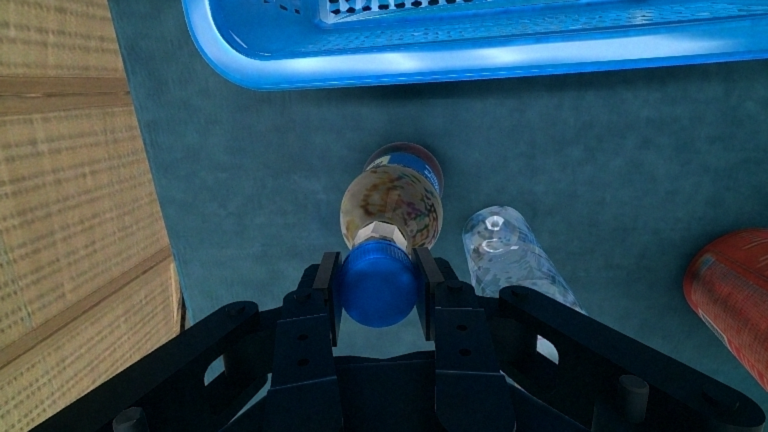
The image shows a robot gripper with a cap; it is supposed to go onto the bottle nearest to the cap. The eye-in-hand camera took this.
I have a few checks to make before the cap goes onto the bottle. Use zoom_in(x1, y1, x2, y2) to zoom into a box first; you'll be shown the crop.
zoom_in(320, 210, 450, 340)
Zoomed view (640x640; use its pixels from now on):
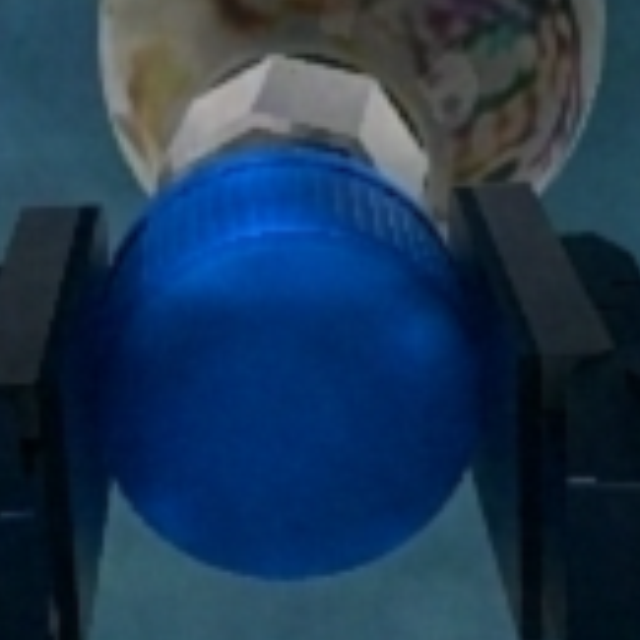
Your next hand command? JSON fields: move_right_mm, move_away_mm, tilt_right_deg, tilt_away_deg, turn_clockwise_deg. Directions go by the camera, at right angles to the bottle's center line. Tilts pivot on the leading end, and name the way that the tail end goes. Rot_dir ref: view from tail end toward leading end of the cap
{"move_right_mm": -2.6, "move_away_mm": -1.1, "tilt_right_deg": -9, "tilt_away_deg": 8, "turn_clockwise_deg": 0}
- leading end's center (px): (282, 318)
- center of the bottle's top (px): (277, 240)
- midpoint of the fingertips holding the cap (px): (283, 330)
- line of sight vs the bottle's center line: 27 degrees
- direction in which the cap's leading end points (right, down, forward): [-0.06, -0.24, 0.97]
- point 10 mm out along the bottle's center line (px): (259, 291)
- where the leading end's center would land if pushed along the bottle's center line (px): (300, 259)
